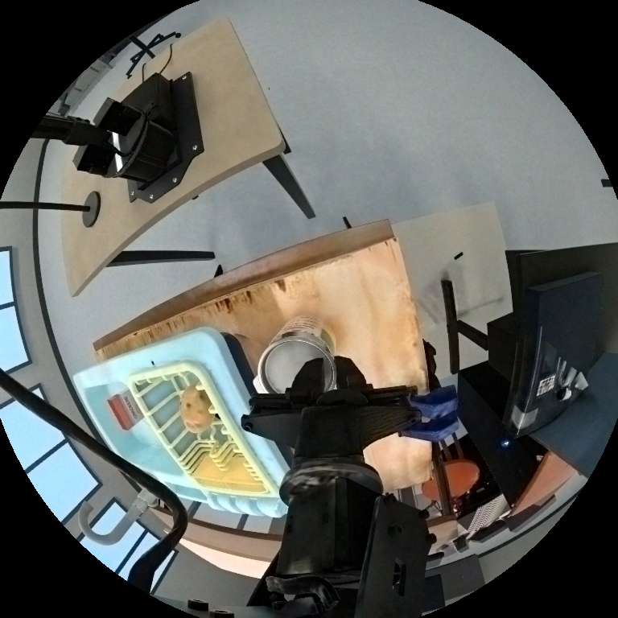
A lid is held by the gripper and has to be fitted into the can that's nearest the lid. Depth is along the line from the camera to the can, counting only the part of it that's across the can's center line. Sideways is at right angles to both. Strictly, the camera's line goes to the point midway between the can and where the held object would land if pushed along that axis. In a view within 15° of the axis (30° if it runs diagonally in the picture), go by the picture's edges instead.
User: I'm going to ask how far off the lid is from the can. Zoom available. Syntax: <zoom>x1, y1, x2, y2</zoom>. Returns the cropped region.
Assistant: <zoom>240, 290, 390, 440</zoom>
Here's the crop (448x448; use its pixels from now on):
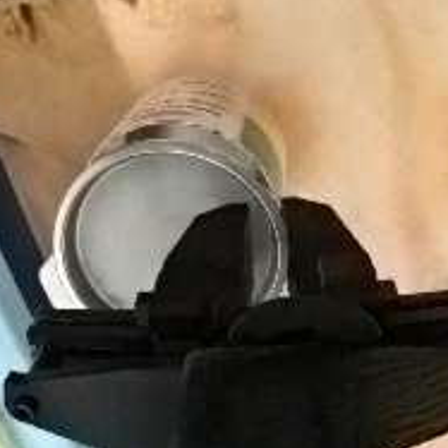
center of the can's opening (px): [175, 218]
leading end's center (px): [172, 243]
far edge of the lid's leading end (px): [139, 322]
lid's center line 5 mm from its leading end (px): [170, 250]
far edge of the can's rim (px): [144, 295]
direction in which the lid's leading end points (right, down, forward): [0.08, -0.12, 0.99]
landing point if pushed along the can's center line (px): [180, 224]
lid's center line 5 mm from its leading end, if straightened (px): [169, 251]
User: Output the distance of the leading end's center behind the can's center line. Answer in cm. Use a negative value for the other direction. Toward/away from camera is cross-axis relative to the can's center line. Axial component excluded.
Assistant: 0.10
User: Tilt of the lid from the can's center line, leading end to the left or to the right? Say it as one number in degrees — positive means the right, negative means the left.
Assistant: -1.1
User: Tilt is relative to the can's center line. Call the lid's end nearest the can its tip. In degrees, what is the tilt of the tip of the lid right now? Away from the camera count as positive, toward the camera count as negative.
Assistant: +5.9°
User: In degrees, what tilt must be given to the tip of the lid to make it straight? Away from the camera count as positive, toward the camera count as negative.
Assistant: -5.9°
